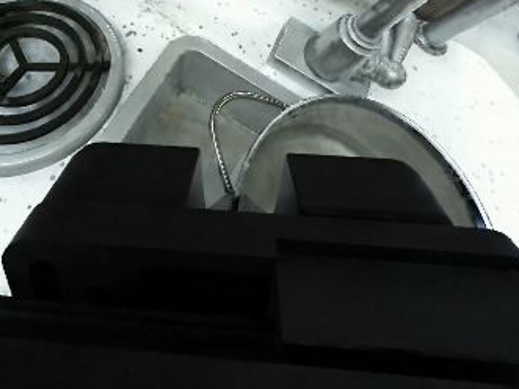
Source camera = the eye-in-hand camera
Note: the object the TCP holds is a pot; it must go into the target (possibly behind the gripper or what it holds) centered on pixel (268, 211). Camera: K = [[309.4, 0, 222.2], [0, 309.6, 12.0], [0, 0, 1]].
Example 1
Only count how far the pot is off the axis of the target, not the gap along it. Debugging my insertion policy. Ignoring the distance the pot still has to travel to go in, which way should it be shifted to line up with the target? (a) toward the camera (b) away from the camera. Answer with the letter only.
a
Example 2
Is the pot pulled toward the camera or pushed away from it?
pushed
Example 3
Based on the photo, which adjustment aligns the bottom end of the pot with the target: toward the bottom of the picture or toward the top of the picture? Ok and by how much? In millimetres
up, 9 mm
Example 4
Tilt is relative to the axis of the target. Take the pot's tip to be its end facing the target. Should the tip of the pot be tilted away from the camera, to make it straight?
No
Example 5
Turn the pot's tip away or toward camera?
toward
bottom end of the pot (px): (313, 230)
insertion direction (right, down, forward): [-0.26, 0.52, 0.81]
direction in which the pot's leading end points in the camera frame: [-0.18, 0.53, 0.83]
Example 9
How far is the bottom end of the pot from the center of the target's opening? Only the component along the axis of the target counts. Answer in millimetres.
Unclear at this size: roughly 11 to 38 mm. A closer look would settle it.
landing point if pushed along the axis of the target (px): (289, 227)
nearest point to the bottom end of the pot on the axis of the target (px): (288, 211)
